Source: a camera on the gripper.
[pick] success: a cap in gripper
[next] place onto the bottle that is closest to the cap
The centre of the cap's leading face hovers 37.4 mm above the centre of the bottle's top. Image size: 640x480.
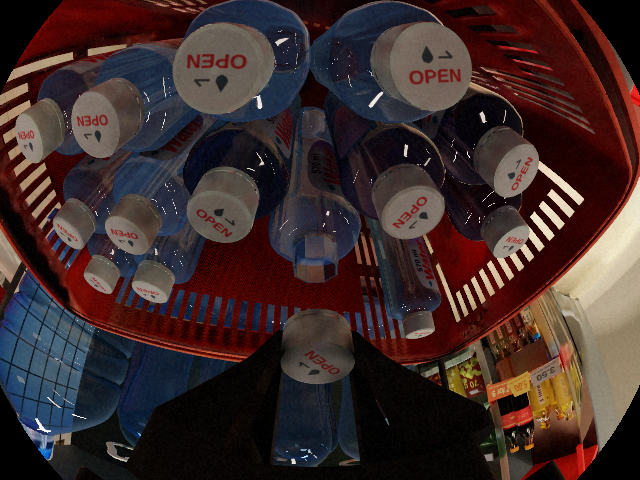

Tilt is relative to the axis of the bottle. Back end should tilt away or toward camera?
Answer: away
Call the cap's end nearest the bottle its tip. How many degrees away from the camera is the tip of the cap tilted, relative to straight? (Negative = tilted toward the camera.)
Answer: 22°
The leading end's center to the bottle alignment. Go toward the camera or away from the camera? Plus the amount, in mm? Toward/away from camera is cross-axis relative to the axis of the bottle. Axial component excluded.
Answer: 0.3 mm away
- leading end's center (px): [316, 333]
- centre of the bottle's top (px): [315, 270]
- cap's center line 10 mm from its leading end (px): [317, 349]
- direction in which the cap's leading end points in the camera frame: [-0.03, -0.41, 0.91]
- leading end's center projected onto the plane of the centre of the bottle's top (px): [314, 270]
